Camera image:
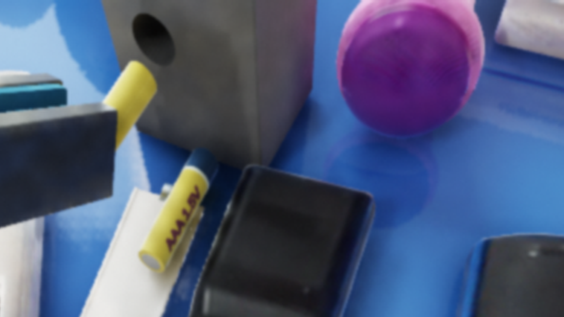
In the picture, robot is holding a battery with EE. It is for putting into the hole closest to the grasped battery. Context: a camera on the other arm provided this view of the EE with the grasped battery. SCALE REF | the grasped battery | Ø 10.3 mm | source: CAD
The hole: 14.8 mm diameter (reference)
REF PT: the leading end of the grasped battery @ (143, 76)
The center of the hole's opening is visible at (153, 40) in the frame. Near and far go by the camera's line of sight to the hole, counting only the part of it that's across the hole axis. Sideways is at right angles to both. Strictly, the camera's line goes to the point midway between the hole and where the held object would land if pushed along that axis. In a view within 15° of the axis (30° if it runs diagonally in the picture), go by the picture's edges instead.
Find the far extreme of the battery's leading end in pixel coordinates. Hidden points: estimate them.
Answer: (138, 84)
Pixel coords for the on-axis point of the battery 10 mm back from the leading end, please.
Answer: (125, 102)
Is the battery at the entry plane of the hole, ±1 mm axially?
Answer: no
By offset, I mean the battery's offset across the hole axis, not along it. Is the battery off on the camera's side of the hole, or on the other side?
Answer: the other side
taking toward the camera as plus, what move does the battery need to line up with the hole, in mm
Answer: +3.1 mm
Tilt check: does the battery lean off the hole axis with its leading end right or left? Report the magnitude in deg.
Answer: right, 2°
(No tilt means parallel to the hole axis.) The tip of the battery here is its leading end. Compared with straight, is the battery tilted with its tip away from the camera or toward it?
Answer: It's tilted with its tip toward the camera.
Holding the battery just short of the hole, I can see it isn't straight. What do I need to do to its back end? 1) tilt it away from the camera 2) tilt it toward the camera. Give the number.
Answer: 2
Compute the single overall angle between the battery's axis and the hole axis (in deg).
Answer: 8°
